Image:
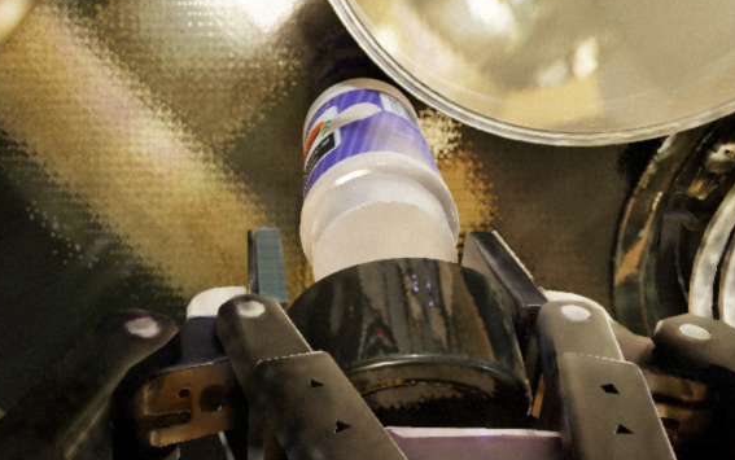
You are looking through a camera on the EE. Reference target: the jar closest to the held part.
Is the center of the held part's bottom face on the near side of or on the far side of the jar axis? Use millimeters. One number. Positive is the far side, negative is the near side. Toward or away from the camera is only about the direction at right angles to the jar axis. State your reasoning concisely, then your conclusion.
Leading end at [394, 325], jar at [384, 266]
Gap along the axis ≈ 44.1 mm
Pushed straight on, it lands at [377, 224]
Its miss has a component of 42.5 px to the near side
Scale that way ≈ 3.37 px/mm
Offset = 42.5 / 3.37 = 12.6 mm
=> -12.6
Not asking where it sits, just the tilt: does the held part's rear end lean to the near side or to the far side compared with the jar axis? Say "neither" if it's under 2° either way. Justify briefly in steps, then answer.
If it were straight, the held part would be seen about 36° from end-on
It's seen about 58° from end-on
Its rear end leans 58 - 36 = 22° to the far side, so its leading end points to the near side
=> Far side
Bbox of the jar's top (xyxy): [312, 201, 457, 326]
